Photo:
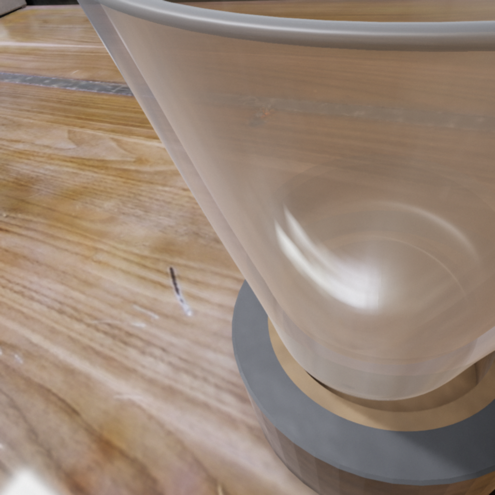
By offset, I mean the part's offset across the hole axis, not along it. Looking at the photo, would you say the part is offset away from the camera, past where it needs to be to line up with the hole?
No
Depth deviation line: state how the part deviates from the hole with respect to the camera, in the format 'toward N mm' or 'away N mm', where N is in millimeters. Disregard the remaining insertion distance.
toward 9.8 mm
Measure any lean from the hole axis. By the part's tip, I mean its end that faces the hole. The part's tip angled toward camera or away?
away
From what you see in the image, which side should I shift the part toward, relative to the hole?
The right
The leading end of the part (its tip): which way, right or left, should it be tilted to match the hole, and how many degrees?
Right, 3°
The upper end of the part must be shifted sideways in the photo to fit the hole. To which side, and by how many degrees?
Left, 3°
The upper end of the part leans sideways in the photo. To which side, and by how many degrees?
Right, 3°
